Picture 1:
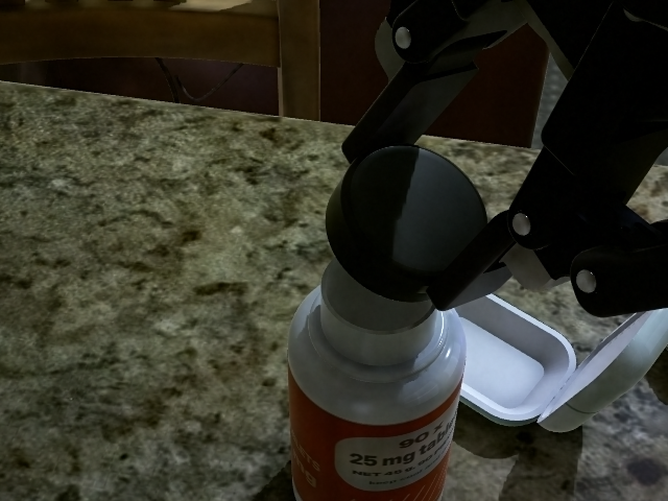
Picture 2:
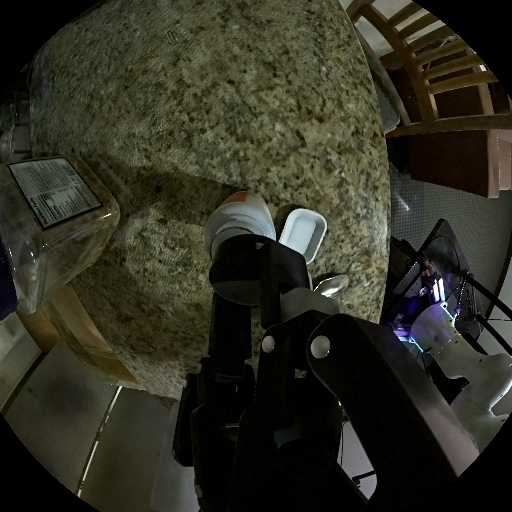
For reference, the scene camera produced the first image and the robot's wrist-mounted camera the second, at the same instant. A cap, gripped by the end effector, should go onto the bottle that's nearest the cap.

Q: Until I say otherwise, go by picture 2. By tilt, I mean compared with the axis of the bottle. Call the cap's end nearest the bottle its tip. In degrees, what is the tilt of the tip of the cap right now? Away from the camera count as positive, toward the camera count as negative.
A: -22°

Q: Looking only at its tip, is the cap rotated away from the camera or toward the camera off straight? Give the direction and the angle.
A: Toward the camera, 22°

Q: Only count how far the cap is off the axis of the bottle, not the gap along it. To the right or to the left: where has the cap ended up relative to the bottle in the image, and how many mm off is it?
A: To the right, 8.9 mm
